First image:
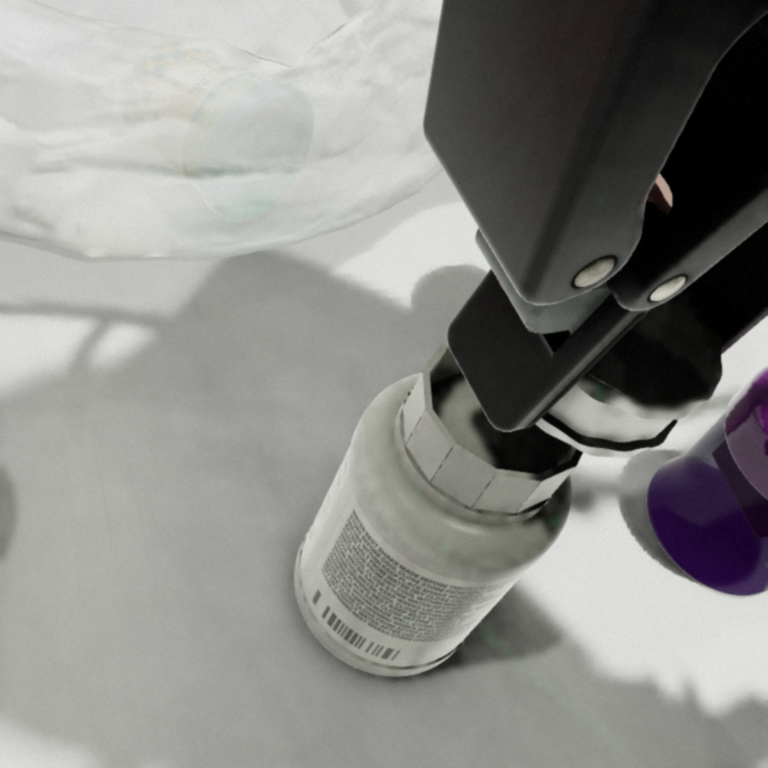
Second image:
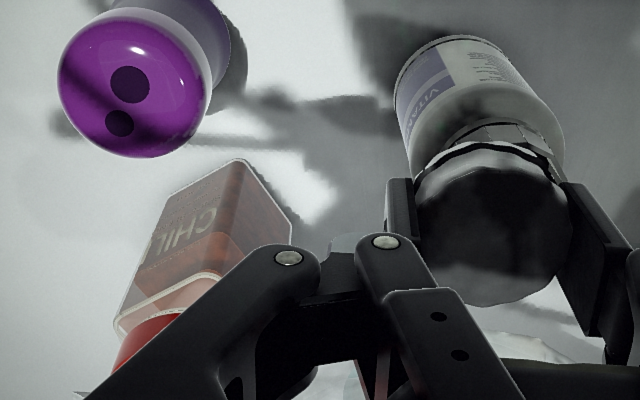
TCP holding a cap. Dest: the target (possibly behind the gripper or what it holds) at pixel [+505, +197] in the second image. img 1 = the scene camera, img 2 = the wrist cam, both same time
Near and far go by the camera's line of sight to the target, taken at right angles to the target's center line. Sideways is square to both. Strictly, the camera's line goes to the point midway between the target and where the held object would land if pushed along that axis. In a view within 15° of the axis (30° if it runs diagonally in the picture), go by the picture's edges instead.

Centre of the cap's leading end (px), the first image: (581, 361)
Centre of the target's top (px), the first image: (507, 402)
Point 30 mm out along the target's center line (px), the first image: (579, 295)
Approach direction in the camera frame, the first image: [-0.29, 0.59, 0.75]
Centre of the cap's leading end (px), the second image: (480, 212)
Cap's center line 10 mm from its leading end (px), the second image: (487, 231)
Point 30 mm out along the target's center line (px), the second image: (536, 260)
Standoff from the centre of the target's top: 1.2 cm
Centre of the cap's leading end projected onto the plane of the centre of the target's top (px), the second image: (471, 190)
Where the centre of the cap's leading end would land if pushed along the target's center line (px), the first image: (552, 400)

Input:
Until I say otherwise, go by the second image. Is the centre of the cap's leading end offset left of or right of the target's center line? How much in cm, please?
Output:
0.7 cm left

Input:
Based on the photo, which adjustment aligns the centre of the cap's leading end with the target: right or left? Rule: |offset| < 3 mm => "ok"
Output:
Right

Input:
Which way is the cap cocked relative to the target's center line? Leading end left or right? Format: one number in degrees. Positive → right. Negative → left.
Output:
1

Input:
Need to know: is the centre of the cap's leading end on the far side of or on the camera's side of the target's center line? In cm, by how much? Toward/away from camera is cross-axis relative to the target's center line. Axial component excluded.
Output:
0.7 cm to the camera's side

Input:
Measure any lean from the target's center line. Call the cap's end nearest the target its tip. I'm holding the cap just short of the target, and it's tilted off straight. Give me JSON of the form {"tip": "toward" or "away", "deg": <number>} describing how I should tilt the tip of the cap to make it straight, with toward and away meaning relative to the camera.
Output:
{"tip": "toward", "deg": 5}

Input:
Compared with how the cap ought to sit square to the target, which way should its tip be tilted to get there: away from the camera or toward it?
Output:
Toward it
